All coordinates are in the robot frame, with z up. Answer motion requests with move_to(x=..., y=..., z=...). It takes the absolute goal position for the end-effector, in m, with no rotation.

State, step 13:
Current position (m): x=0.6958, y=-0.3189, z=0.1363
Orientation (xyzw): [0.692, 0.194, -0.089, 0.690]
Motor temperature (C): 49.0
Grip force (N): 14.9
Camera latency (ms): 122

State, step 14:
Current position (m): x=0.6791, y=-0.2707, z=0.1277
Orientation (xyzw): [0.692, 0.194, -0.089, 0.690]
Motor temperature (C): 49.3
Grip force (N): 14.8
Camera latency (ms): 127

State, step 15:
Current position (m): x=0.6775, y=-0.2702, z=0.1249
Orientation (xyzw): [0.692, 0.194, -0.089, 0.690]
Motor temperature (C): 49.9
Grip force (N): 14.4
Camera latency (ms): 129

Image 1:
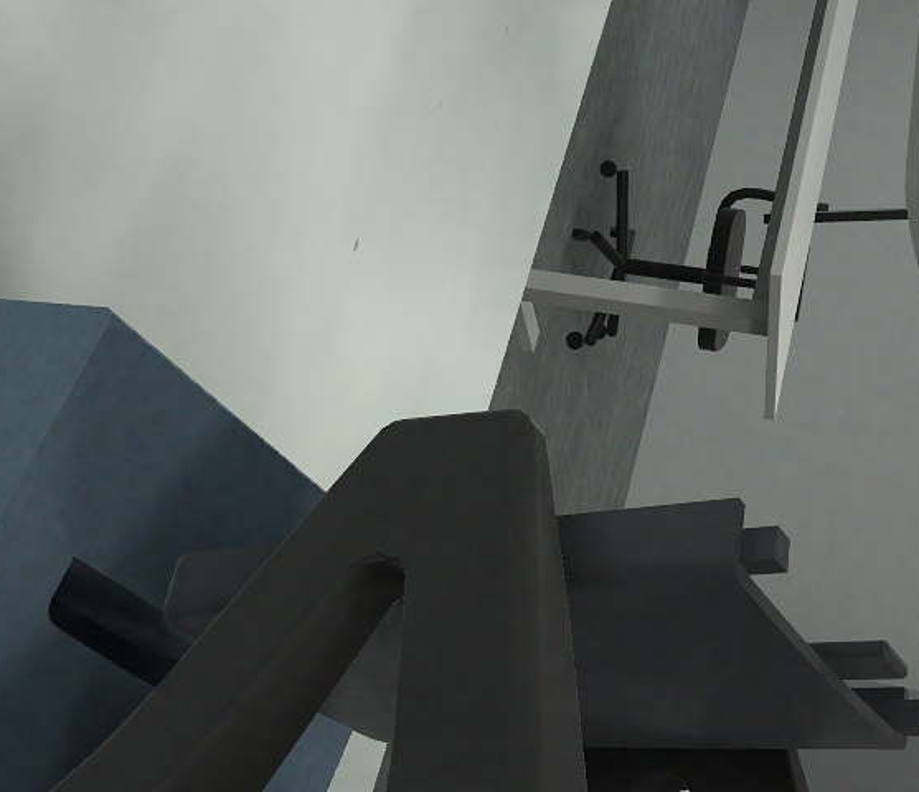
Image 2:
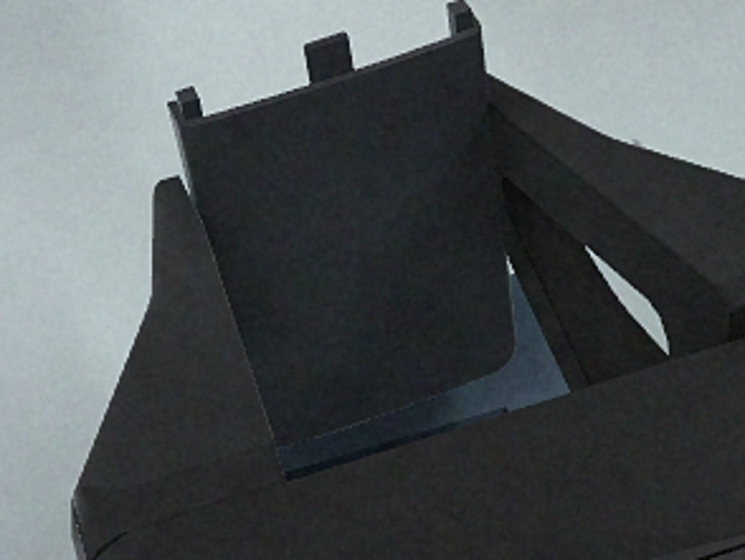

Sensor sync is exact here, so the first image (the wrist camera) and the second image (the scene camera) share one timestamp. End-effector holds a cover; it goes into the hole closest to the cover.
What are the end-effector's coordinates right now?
x=0.6775, y=-0.2702, z=0.1249
